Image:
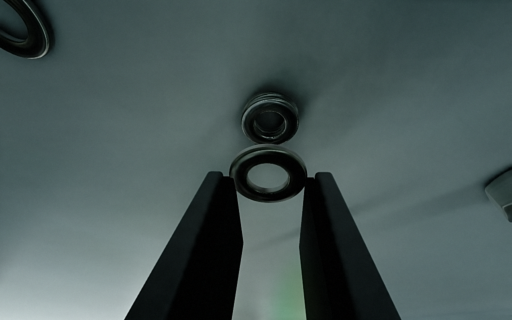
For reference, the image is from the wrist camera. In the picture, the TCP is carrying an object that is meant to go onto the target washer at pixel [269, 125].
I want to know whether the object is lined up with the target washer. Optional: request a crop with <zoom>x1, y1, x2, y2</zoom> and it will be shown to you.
<zoom>200, 50, 360, 210</zoom>
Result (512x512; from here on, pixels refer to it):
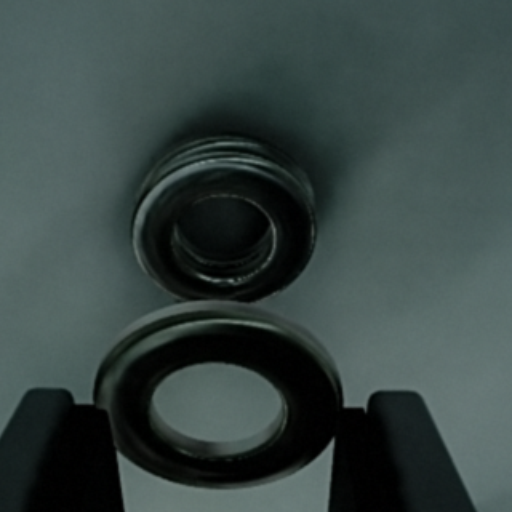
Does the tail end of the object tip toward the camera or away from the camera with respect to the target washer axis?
toward
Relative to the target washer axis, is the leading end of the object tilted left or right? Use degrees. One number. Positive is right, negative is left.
1.4
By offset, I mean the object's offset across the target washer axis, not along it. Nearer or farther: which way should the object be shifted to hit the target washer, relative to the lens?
Farther
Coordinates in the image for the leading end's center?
(217, 397)
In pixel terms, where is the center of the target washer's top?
(223, 241)
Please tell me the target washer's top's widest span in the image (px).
187 px
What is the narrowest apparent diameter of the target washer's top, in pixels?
155 px
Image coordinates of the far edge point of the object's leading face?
(217, 474)
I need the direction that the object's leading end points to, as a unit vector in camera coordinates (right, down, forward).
[0.07, -0.65, 0.75]
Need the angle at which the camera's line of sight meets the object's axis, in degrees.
44.7°
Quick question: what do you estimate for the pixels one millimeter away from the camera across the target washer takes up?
7.8
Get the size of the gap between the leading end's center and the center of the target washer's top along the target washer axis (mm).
22.3 mm
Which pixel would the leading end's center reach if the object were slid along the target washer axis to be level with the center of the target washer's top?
(217, 235)
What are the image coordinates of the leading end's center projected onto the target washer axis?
(223, 402)
